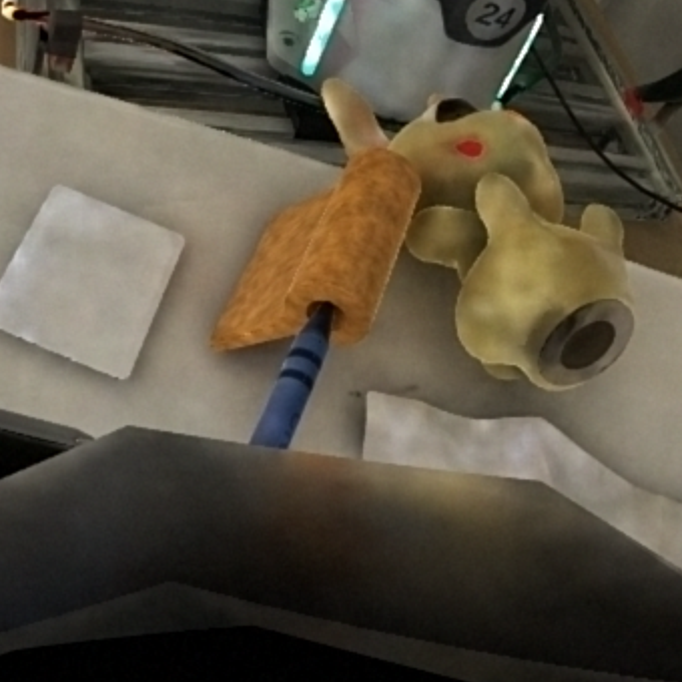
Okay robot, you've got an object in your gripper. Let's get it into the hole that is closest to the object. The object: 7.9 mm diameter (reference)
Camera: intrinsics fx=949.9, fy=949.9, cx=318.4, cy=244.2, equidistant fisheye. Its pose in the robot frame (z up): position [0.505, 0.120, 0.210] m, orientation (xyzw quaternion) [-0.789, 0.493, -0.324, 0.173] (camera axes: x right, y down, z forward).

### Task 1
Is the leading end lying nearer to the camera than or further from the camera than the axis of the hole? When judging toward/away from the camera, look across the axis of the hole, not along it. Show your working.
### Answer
Leading end at [328, 304], hole at [326, 315]
Gap along the axis ≈ 2.2 mm
Pushed straight in, it lands at [331, 298]
Its miss has a component of 18.3 px nearer to the camera
Scale that way ≈ 2.73 px/mm
Offset = 18.3 / 2.73 = 6.7 mm
Answer: nearer
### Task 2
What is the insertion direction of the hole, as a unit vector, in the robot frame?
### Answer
[1.00, 0.00, 0.00]
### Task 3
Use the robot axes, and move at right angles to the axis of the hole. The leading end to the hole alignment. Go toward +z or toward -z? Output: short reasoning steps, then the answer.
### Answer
Move to the right ≈ 0.5 mm, along [0.00, -0.99, 0.11]
Move further from the camera ≈ 6.7 mm, along [0.00, -0.11, -0.99]
z: 0.5 × 0.11 + 6.7 × -0.99 = -6.6 mm
Answer: -z
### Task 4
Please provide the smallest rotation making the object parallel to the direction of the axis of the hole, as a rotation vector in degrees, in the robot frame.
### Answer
[0, 0, 0]
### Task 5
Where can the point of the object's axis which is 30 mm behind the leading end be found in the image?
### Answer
[285, 405]
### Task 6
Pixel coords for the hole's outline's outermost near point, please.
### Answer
[331, 302]
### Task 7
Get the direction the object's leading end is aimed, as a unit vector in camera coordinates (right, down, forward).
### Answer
[0.31, -0.66, 0.68]
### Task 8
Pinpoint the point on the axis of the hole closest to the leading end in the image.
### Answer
[323, 322]
